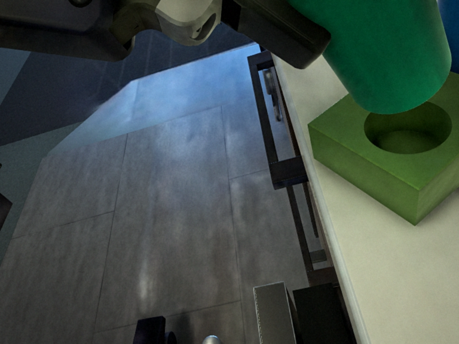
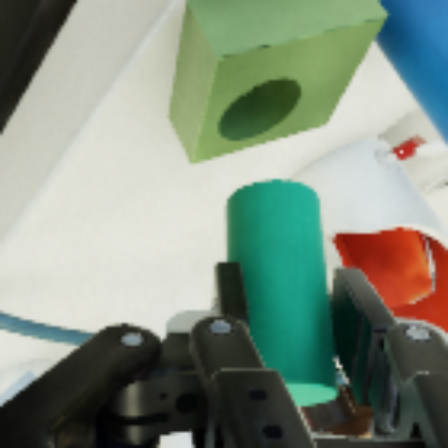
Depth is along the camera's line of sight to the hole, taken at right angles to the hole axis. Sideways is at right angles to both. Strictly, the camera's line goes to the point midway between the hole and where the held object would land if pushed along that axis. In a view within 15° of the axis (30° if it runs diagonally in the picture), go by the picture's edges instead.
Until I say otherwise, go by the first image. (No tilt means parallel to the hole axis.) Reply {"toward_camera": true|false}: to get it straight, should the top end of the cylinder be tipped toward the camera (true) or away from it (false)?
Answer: {"toward_camera": false}
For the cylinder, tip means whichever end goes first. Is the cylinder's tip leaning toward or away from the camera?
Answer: It's leaning away from the camera.
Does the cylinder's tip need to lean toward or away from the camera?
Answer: It needs to lean toward the camera.
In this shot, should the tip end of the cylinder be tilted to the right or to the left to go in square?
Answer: It should be tilted to the left.
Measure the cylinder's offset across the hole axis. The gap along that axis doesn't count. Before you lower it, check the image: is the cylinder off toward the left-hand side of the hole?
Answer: Yes
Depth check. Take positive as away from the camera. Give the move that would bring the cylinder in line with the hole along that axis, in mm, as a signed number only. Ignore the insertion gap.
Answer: +10.4
